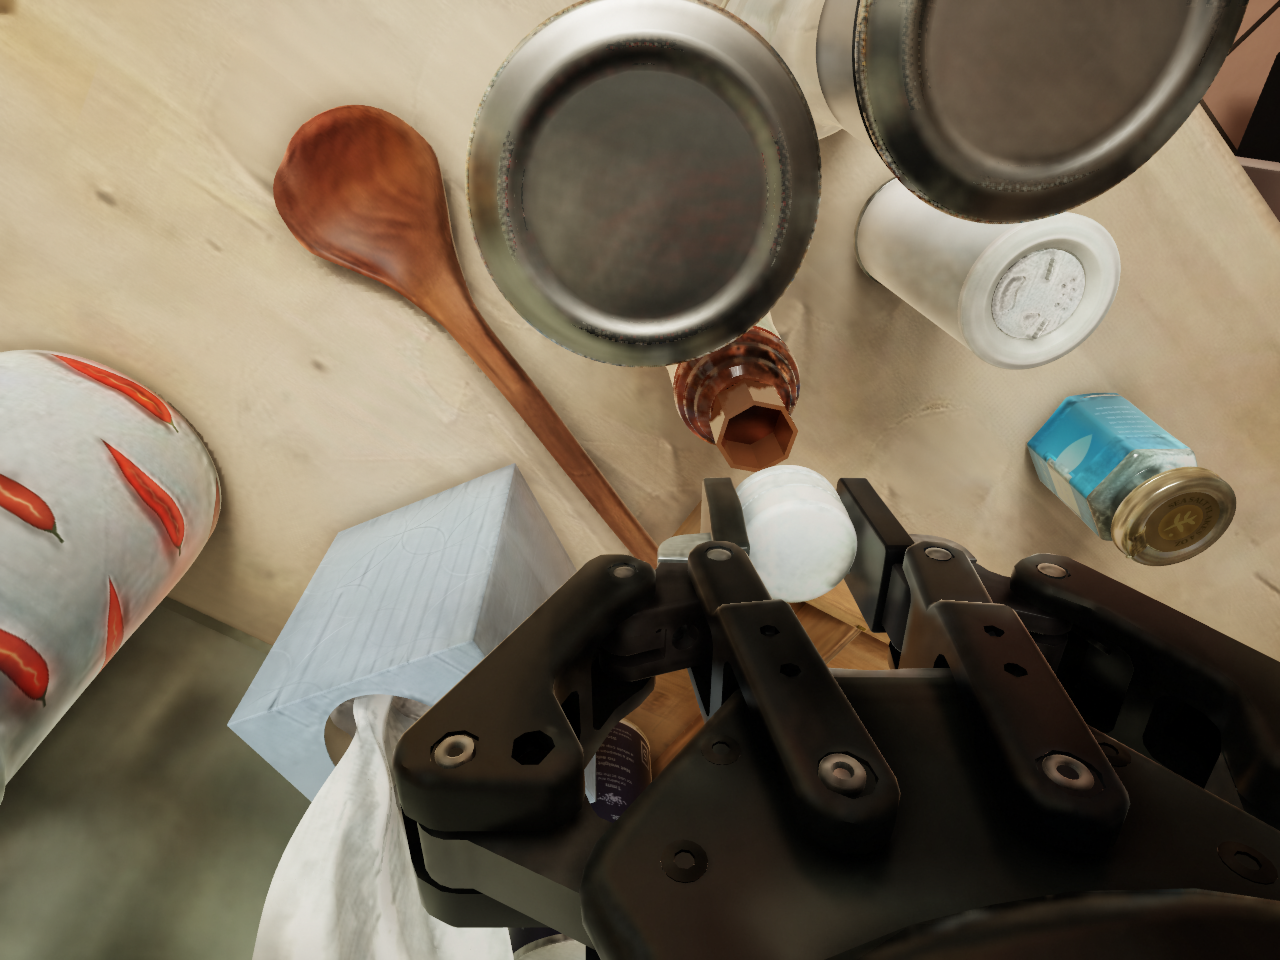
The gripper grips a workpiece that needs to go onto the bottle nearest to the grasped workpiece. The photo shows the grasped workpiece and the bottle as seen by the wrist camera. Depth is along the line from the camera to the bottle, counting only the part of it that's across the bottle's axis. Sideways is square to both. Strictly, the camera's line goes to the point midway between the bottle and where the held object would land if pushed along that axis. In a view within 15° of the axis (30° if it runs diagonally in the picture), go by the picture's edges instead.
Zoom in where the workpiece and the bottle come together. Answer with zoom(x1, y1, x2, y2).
zoom(610, 370, 920, 680)
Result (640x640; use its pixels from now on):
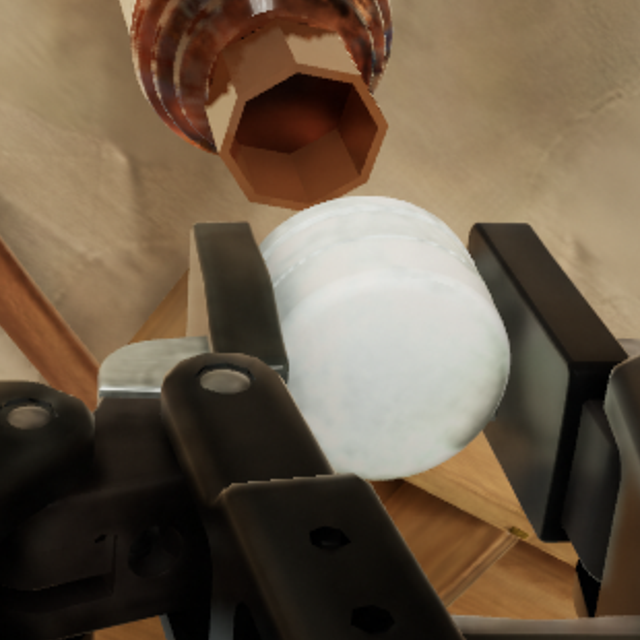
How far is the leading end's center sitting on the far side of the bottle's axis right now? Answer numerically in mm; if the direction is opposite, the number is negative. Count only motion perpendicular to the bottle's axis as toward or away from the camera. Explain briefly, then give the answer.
Leading end at (354, 301), bottle at (303, 140)
Gap along the axis ≈ 34.5 mm
Pushed straight on, it lands at (302, 170)
Its miss has a component of 27.6 px away from the camera
Scale that way ≈ 5.97 px/mm
Offset = 27.6 / 5.97 = 4.6 mm
Answer: 4.6
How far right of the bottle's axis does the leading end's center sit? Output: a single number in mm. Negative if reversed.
-1.7
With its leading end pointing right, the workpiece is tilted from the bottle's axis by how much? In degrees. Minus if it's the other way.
0
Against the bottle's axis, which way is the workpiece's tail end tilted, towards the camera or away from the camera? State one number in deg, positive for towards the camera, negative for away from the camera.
6
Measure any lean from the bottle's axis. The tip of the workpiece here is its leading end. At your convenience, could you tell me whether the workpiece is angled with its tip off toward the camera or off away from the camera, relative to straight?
Away
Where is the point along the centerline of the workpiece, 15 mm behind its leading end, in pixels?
(379, 363)
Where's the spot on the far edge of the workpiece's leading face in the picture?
(392, 394)
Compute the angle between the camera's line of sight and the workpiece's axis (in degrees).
30
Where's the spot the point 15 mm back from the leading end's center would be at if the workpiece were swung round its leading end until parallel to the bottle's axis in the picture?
(383, 373)
